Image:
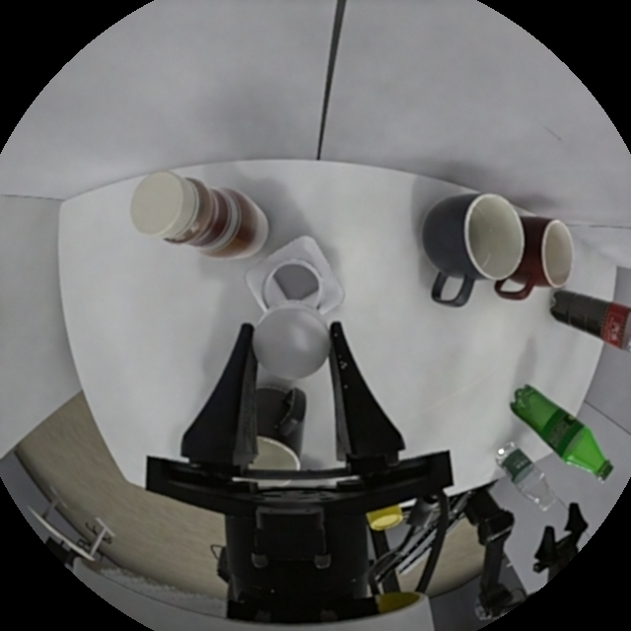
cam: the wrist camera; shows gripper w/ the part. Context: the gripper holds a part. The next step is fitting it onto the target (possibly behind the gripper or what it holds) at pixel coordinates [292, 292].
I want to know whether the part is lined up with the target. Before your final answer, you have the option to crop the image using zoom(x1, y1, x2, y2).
zoom(140, 210, 370, 440)
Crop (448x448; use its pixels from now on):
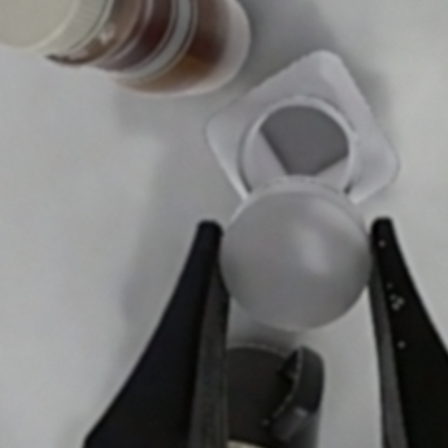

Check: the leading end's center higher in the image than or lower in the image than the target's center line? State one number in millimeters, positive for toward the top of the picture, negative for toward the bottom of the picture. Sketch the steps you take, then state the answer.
Leading end at [298, 244], target at [297, 160]
Gap along the axis ≈ 4.2 mm
Pushed straight on, it lands at [298, 239]
Its miss has a component of 79.7 px toward the bottom of the picture
Scale that way ≈ 3.27 px/mm
Offset = 79.7 / 3.27 = 24.4 mm
Answer: -24.4

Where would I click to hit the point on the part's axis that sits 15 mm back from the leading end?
[295, 263]

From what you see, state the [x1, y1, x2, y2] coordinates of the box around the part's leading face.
[229, 175, 367, 305]

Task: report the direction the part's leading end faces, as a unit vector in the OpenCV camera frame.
[-0.04, -0.27, 0.96]

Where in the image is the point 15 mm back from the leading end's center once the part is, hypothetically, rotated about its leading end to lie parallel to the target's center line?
[295, 262]

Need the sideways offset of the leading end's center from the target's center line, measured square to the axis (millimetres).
24.4 mm
